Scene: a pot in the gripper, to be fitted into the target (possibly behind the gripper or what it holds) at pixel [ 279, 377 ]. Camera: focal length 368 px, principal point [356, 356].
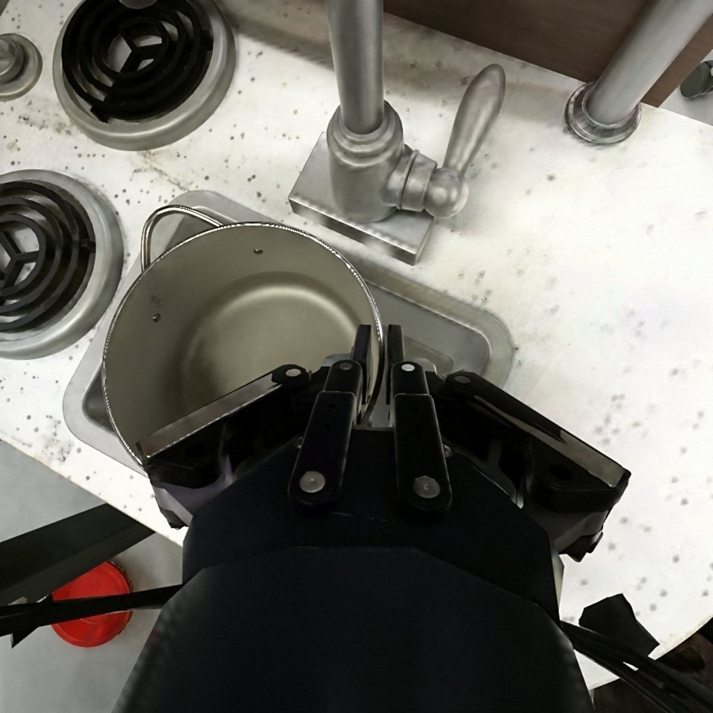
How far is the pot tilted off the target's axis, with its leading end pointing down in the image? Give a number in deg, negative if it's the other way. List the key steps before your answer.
Leading end at [278, 372]
50 mm back along its center line: [249, 356]
If it were straight, that would be at [247, 364]
The difference has a component of 8.1 px up in the image
At about 2.09 px/mm, that's 8.1 / 2.09 = 3.9 mm
Its rear end leans asin(3.9 / 50) = 4° that way, so its leading end points down in the image
=> 4
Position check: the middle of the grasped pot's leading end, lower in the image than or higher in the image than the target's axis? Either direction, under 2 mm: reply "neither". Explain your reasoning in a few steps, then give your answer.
Leading end at [278, 372], target at [279, 377]
Gap along the axis ≈ 8.2 mm
Pushed straight in, it lands at [281, 372]
Its miss has a component of 4.5 px up in the image
Scale that way ≈ 1.58 px/mm
Offset = 4.5 / 1.58 = 2.8 mm
=> Higher
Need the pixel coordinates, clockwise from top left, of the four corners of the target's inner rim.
[189, 201], [498, 339], [385, 584], [75, 411]
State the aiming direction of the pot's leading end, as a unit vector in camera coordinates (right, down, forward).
[0.07, 0.19, 0.98]
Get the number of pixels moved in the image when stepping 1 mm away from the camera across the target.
1.5
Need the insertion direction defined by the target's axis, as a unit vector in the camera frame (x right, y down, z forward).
[0.08, 0.11, 0.99]
